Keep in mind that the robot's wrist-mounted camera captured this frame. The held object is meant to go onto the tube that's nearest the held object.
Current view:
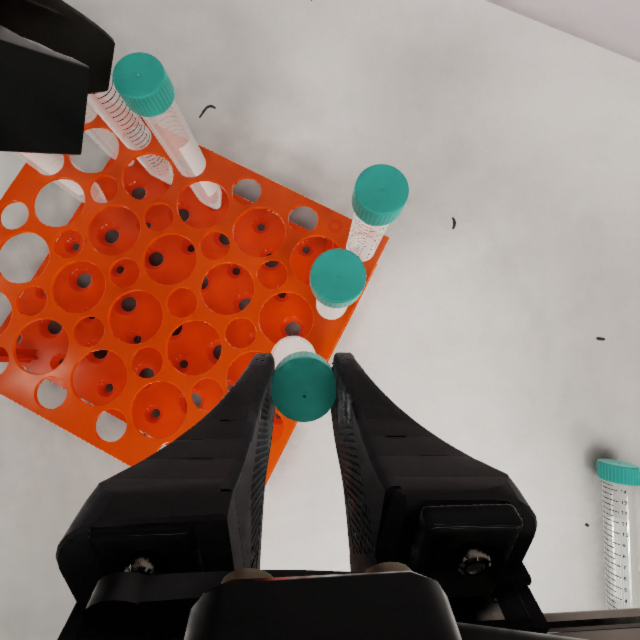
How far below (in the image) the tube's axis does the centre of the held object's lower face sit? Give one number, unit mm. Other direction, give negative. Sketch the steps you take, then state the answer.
Leading end at (303, 382), tube at (293, 358)
Gap along the axis ≈ 4.8 mm
Pushed straight on, it lands at (304, 381)
Its miss has a component of 22.9 px down in the image
Scale that way ≈ 2.82 px/mm
Offset = 22.9 / 2.82 = 8.1 mm
=> 8.1
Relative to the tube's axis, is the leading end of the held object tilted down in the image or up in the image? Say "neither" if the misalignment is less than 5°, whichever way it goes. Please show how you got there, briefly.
Leading end at (303, 382)
10 mm back along its center line: (304, 389)
If it were straight, that would be at (302, 383)
The difference has a component of 6.4 px down in the image
At about 3.24 px/mm, that's 6.4 / 3.24 = 2.0 mm
Its tail end leans asin(2.0 / 10) = 12° that way, so its leading end points up in the image
=> up
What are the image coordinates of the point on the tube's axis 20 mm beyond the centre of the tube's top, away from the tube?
(288, 356)
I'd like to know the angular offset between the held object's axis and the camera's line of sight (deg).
14
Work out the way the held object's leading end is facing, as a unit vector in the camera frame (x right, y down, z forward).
[-0.07, -0.06, 1.00]
